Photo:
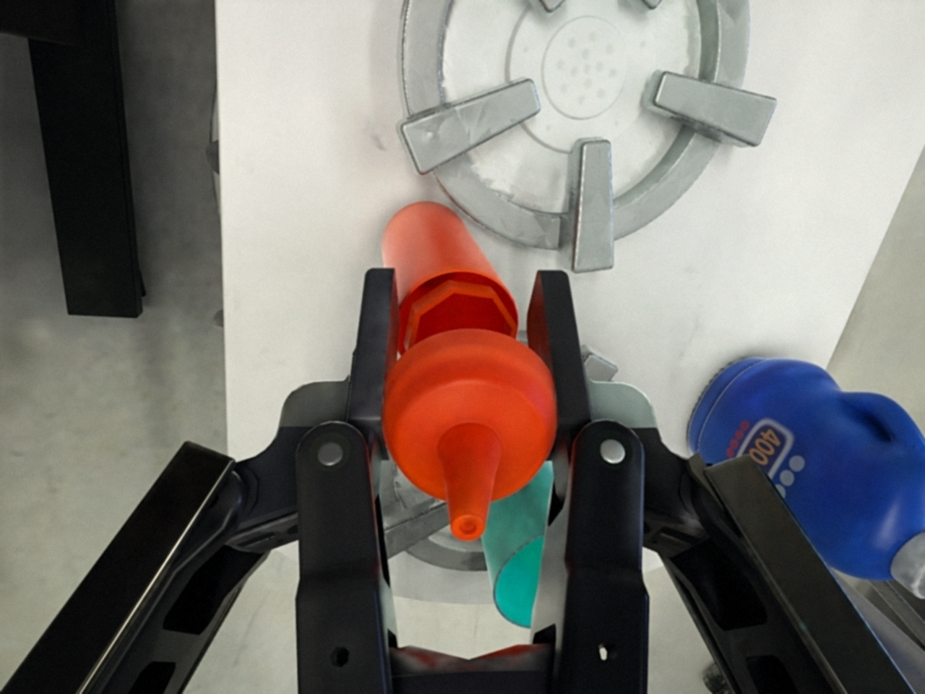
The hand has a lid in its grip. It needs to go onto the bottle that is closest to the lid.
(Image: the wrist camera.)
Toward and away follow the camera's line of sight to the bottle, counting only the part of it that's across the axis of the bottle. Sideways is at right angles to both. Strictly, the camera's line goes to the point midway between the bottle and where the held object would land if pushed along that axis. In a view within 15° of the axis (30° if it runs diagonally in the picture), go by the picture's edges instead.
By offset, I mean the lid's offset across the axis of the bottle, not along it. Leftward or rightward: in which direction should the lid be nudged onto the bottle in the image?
Rightward

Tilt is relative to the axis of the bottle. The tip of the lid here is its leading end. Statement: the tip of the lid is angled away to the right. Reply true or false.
true

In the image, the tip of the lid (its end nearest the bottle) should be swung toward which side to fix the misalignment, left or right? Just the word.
left

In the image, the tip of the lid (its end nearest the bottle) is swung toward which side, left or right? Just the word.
right
